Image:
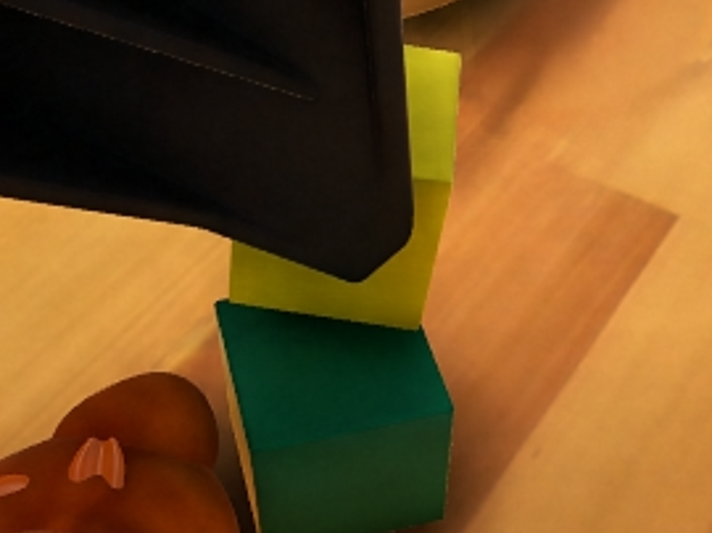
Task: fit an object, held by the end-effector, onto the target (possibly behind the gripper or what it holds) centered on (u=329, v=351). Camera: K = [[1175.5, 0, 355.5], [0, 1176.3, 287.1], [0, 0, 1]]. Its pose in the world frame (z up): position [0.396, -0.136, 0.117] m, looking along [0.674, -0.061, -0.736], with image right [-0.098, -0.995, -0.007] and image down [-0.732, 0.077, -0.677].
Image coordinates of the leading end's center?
(334, 248)
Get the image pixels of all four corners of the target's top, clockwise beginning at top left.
(212, 298), (399, 262), (457, 409), (249, 454)
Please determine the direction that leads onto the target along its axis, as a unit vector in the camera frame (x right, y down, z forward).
[0.01, 0.68, 0.74]
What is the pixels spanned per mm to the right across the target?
6.9
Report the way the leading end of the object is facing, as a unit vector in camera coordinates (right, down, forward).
[-0.11, 0.68, 0.72]
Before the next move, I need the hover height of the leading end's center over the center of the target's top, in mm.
3
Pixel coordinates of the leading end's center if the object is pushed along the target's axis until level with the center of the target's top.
(334, 262)
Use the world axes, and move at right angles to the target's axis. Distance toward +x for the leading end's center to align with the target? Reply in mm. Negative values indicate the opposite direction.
-18
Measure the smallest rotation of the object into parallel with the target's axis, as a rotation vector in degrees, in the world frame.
[-7, 0, 0]
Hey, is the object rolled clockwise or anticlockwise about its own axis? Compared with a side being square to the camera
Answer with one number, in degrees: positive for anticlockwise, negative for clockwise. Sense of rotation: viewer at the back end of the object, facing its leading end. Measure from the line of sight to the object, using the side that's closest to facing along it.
-0.7
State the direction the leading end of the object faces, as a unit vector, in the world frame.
[0.00, 0.12, -0.99]
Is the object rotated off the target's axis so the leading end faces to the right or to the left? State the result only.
Left
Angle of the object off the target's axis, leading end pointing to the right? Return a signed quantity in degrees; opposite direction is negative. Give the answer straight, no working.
-7.0
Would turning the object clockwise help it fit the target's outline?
No.
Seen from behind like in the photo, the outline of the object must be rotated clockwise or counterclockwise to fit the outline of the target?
counterclockwise
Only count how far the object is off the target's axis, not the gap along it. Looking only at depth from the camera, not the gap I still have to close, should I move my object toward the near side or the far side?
Toward the near side.
